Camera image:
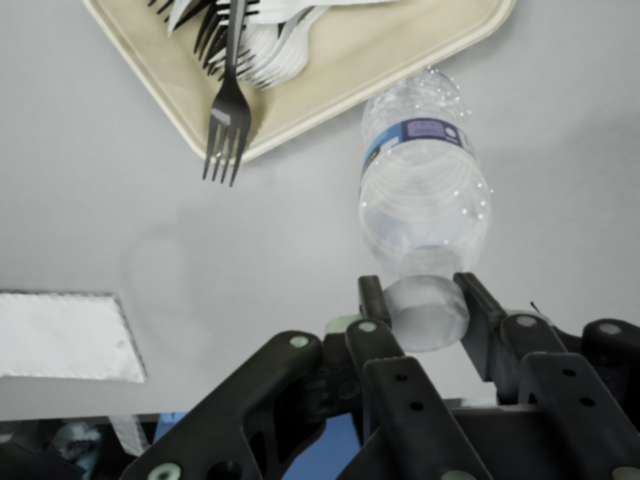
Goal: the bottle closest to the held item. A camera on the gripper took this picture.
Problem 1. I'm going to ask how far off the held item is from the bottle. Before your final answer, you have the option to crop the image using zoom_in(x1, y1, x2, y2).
zoom_in(360, 180, 520, 340)
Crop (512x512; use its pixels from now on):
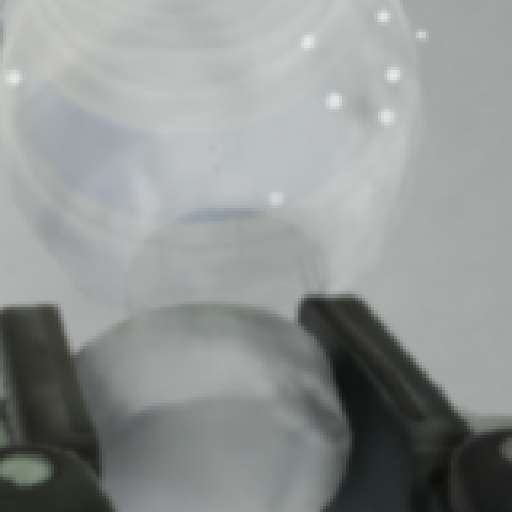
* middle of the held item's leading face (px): [188, 387]
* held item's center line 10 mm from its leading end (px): [205, 464]
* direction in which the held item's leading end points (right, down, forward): [-0.02, -0.71, 0.71]
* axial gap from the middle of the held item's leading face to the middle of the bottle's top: 16.9 mm
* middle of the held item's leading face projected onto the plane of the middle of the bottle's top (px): [181, 290]
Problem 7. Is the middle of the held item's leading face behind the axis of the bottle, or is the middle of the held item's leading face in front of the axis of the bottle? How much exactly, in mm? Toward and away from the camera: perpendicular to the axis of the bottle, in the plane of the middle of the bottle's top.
in front, 7.3 mm
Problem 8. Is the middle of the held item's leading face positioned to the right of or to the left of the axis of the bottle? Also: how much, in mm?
left, 5.2 mm
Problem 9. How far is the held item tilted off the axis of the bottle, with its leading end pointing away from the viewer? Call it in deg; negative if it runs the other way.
-12
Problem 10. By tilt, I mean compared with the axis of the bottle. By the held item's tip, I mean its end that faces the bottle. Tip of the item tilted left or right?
Left
